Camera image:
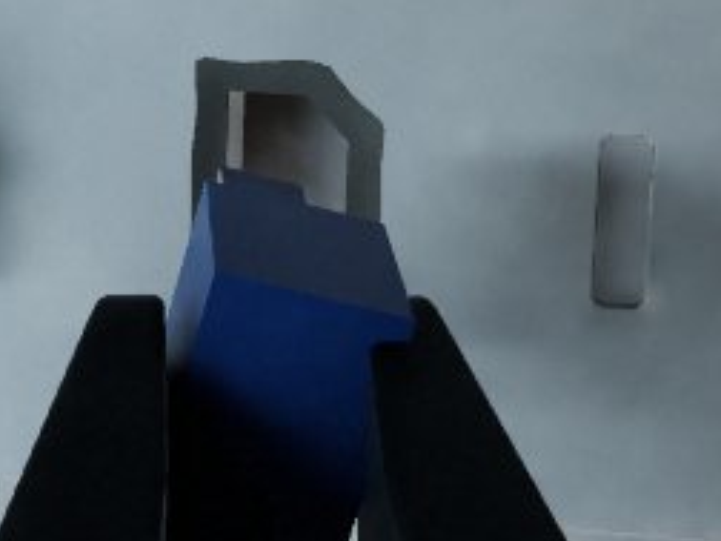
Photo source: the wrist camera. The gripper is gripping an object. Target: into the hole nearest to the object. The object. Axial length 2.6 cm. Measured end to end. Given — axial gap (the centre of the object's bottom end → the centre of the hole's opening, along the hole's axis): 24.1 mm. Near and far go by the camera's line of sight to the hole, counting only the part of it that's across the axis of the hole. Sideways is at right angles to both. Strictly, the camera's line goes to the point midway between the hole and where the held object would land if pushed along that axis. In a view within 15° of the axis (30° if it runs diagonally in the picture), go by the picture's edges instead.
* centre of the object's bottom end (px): (244, 286)
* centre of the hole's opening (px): (284, 203)
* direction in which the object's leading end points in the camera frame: [0.00, -0.26, 0.97]
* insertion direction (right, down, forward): [0.17, -0.16, 0.97]
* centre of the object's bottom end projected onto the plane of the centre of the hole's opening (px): (282, 203)
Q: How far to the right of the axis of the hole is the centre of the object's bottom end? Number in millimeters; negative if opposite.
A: -0.1
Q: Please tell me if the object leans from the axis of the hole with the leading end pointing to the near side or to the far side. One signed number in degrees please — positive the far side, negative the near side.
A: -2
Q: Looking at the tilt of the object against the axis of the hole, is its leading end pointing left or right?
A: left
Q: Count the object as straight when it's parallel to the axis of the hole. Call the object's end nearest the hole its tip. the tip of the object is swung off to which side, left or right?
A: left
